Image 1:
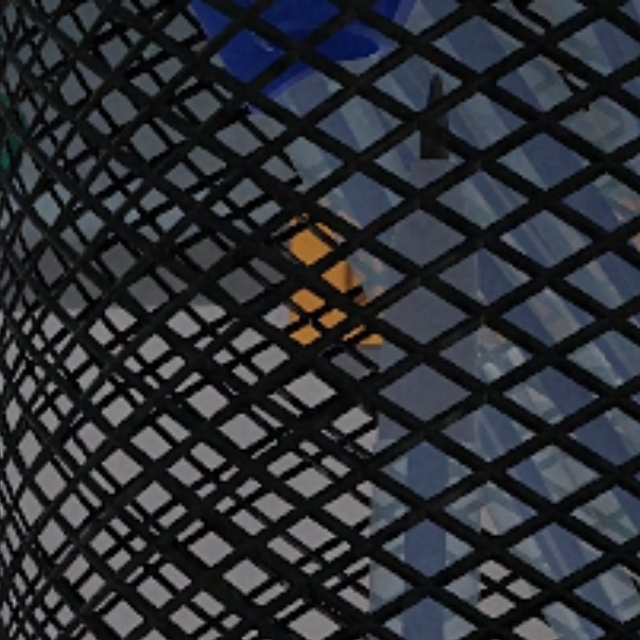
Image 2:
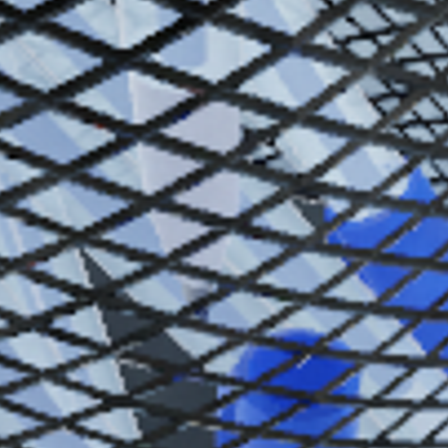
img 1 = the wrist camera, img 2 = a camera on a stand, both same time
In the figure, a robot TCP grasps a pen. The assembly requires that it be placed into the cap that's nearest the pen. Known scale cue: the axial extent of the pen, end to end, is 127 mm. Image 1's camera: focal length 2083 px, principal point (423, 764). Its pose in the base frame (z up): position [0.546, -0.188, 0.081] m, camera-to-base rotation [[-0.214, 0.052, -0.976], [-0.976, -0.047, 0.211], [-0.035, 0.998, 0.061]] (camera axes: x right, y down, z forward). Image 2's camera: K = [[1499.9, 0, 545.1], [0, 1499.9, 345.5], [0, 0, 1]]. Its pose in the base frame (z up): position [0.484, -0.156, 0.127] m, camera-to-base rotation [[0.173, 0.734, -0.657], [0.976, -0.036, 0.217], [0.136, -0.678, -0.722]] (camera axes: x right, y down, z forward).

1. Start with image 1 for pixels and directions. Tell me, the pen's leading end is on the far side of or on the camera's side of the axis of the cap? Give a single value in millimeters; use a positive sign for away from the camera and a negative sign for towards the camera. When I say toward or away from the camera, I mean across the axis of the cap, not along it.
1.7

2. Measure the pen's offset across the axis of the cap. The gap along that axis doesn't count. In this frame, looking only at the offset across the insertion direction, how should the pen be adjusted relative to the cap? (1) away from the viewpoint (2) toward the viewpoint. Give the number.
2

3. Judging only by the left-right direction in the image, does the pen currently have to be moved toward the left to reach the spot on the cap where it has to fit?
Yes

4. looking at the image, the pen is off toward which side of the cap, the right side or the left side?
the right side

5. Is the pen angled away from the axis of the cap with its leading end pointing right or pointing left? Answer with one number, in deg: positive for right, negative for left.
-1
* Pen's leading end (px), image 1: (436, 75)
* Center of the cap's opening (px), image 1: (322, 44)
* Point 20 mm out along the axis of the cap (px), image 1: (313, 346)
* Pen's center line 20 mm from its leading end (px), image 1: (429, 372)
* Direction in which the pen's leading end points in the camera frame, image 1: [0.03, -1.00, -0.06]
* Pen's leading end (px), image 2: (200, 328)
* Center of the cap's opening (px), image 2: (299, 371)
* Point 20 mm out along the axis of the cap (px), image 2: (304, 167)
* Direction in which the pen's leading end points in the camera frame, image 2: [-0.13, 0.68, 0.72]
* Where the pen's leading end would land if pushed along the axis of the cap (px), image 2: (201, 339)
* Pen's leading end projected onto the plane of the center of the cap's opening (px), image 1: (437, 56)
